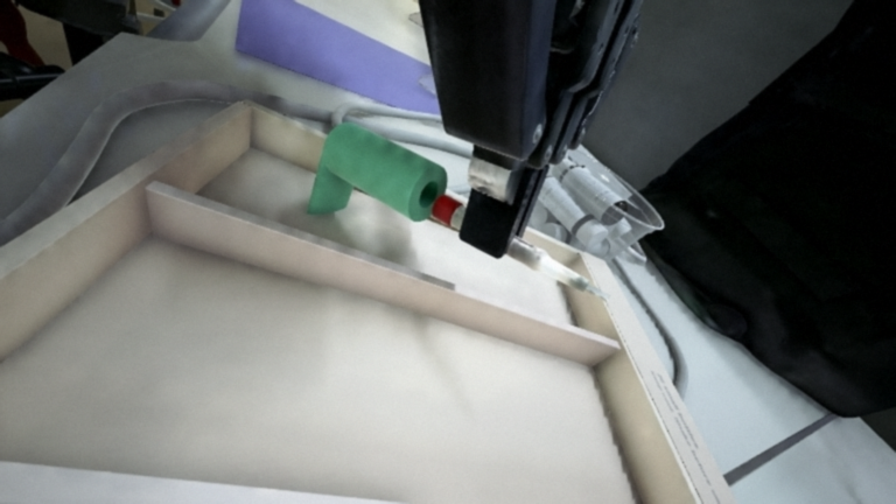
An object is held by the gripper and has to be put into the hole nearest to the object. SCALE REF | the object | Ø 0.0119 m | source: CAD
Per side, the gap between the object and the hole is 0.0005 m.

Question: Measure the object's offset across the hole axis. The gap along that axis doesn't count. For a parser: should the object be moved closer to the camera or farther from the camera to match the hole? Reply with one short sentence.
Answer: It should be moved closer to the camera.
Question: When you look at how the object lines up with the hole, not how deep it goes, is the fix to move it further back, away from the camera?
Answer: No
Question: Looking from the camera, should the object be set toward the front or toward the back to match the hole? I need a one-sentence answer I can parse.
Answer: It should be set toward the front.
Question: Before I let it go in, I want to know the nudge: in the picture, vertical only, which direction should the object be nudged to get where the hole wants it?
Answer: Up
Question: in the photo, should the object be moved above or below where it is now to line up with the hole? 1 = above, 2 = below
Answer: 1
